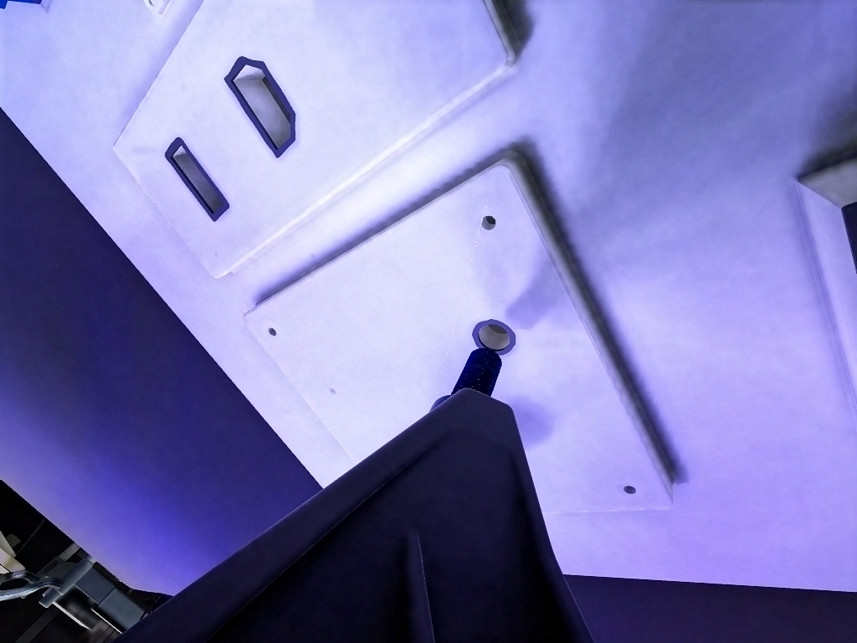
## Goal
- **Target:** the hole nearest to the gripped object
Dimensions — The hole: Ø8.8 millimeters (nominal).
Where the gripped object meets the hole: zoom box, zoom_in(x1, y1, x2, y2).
zoom_in(420, 280, 550, 410)
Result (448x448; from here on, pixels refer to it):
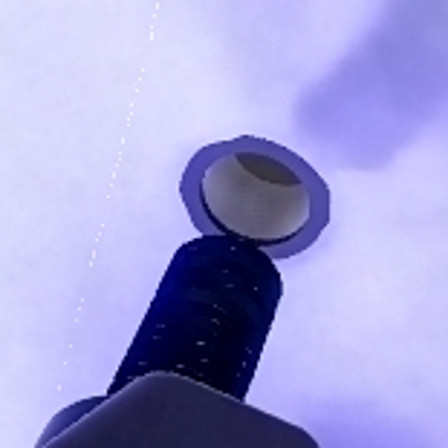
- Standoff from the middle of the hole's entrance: 12 mm
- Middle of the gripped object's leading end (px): (226,277)
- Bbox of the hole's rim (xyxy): [200, 152, 309, 246]
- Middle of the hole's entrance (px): (253,200)
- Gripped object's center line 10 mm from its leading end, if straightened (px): (187,365)
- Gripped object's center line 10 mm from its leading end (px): (187,366)
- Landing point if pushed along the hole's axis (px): (266,187)
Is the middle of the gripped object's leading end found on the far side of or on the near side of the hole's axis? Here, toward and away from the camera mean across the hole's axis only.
Near side
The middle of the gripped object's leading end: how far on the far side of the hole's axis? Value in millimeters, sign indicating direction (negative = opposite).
-2
